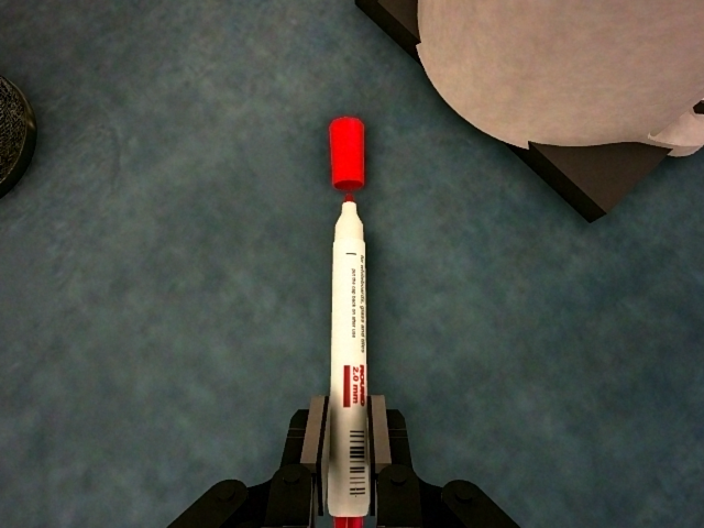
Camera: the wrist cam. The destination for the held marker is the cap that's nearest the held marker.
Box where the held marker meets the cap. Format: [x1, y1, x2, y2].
[270, 130, 390, 250]
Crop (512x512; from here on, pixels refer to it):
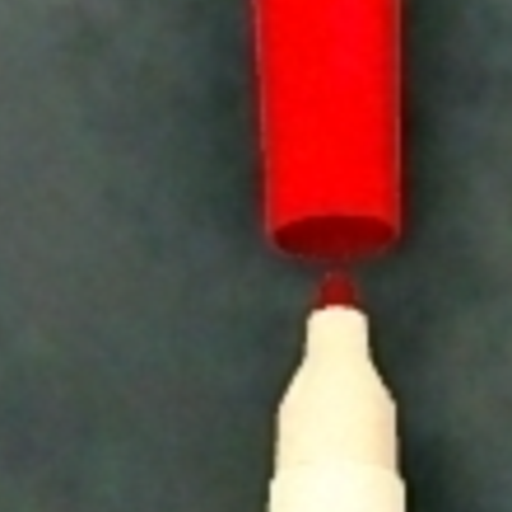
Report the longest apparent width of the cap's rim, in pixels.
115
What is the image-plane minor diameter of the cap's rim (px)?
41
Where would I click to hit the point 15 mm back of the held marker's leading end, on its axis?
[337, 394]
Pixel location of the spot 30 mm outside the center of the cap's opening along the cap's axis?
[343, 490]
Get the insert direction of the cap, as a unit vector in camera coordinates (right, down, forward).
[-0.03, -0.98, 0.19]
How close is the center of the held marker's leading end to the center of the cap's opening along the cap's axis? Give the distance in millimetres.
6 mm
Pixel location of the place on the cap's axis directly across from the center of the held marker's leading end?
[336, 290]
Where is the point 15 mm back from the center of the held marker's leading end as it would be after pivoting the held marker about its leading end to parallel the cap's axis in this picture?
[342, 404]
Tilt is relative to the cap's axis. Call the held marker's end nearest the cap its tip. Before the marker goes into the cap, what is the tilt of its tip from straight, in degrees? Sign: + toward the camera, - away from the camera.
-11°
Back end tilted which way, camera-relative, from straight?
Toward the camera.
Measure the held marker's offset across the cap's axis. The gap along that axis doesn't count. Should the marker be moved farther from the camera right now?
Yes
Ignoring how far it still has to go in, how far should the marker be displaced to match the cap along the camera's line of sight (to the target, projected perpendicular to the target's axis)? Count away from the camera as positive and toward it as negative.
+5 mm
